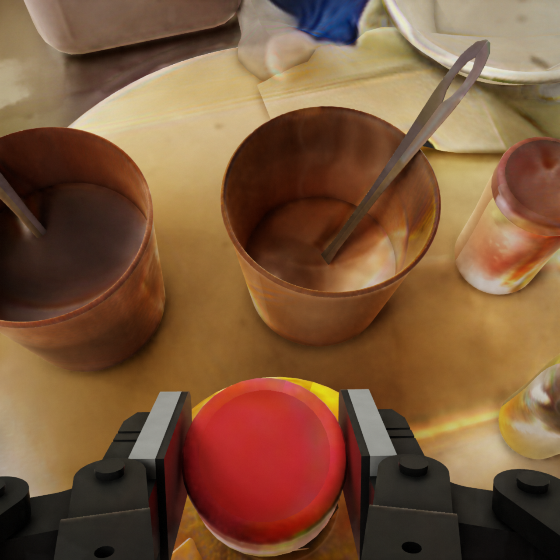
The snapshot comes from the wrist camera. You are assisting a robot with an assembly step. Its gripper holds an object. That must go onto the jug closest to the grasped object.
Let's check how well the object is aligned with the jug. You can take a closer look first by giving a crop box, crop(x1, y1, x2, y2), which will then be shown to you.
crop(160, 320, 380, 540)
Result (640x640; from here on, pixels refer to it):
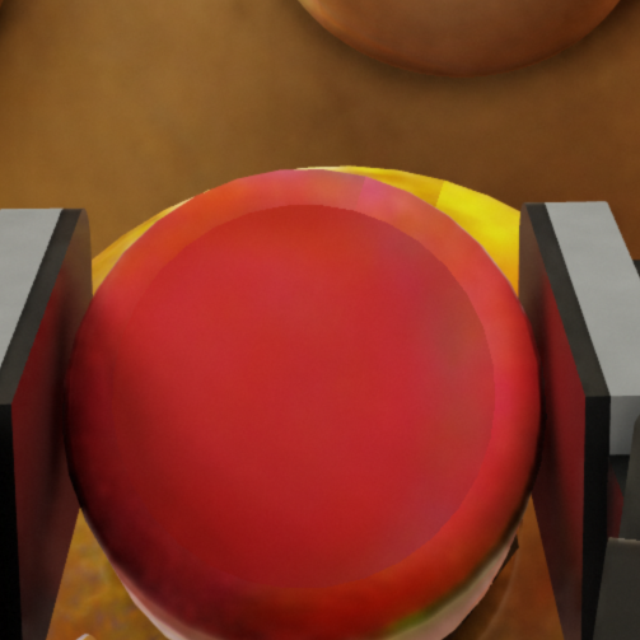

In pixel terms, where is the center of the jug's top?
x=348, y=495

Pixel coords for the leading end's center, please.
x=308, y=456

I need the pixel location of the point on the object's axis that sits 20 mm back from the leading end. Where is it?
x=304, y=393

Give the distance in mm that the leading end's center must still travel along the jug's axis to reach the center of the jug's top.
Can't tell exactly from nearly end-on: probably 0 to 11 mm. A side view would help.

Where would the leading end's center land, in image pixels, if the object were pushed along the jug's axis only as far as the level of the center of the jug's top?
x=308, y=468

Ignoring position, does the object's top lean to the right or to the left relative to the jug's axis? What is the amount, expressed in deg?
0°

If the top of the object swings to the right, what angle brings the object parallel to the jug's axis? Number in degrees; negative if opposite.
0

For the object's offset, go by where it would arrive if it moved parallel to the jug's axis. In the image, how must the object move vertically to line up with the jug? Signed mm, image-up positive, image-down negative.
-2.2 mm

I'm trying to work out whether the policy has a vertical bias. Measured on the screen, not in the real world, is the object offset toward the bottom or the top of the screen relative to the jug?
Top

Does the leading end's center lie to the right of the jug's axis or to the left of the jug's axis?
left

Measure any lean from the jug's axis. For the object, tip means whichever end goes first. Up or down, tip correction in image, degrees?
Up 6°

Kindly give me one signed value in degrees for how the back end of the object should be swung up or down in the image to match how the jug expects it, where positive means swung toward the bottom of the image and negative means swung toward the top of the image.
+6°

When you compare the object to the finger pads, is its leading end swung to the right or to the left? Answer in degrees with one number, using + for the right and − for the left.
0
